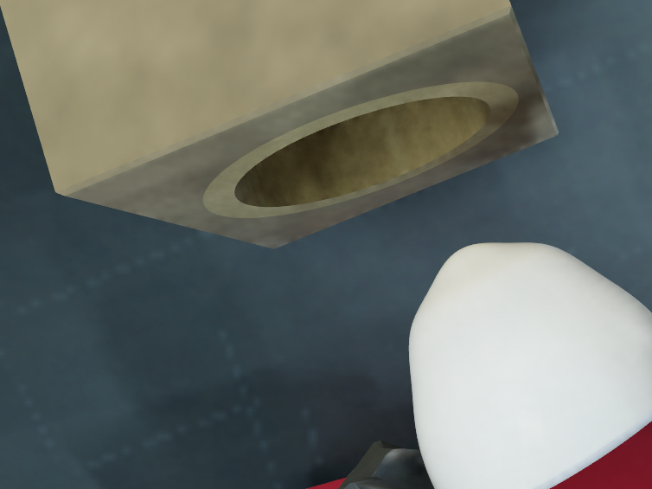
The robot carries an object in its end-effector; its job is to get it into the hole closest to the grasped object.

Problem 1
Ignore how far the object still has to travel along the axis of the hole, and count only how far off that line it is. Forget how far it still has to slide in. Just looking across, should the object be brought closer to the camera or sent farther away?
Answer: farther away
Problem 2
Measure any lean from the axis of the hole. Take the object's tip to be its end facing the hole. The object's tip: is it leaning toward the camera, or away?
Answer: toward
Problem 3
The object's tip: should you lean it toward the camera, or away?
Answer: away
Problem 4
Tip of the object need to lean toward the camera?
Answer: No
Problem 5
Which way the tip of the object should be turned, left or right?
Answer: It should be turned to the right.
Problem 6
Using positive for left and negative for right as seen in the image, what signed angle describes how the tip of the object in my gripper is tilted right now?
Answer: 10°
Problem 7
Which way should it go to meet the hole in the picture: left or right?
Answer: Left
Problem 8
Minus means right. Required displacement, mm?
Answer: 7.9 mm
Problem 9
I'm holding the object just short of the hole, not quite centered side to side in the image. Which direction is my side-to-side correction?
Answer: Leftward.
